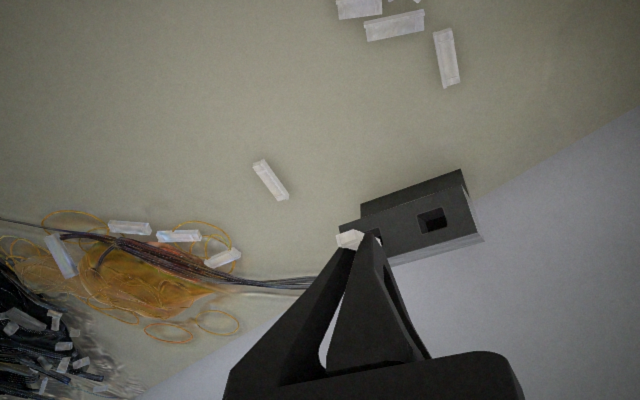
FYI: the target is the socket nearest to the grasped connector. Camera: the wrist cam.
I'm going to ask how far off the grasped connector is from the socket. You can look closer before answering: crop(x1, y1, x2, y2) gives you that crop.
crop(350, 210, 450, 310)
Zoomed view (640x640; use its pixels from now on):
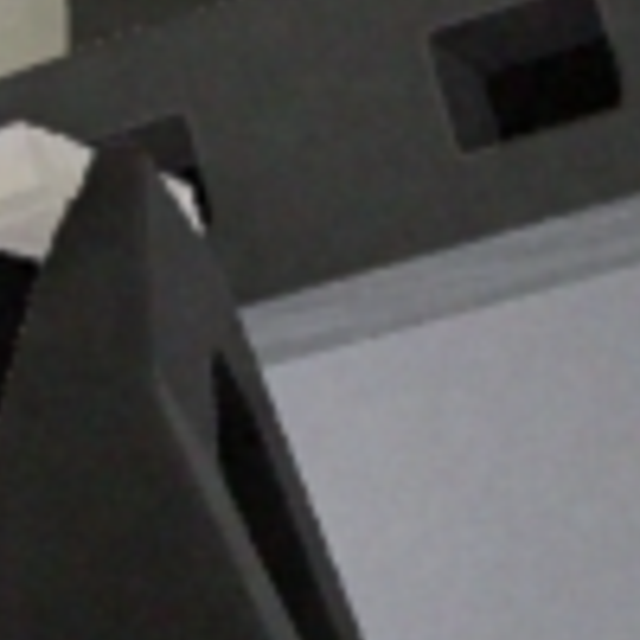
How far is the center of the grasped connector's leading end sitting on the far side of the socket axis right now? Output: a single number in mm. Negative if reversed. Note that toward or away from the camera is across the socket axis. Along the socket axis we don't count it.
-9.2
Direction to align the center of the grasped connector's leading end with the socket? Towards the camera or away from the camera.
away
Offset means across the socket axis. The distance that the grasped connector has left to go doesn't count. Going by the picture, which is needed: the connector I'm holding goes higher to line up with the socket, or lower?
higher
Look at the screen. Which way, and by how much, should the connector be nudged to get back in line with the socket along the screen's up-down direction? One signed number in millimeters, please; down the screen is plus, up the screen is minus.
-2.2 mm
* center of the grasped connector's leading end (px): [149, 233]
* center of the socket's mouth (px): [125, 192]
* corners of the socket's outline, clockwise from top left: [38, 157], [184, 110], [216, 229], [66, 274]
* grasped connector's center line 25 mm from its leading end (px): [12, 190]
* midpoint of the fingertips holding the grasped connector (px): [90, 227]
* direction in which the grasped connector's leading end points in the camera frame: [0.46, 0.21, 0.87]
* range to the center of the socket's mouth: 20.0 cm
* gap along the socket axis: 16.4 mm
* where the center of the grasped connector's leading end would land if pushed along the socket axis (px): [224, 258]
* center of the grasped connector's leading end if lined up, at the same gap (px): [45, 163]
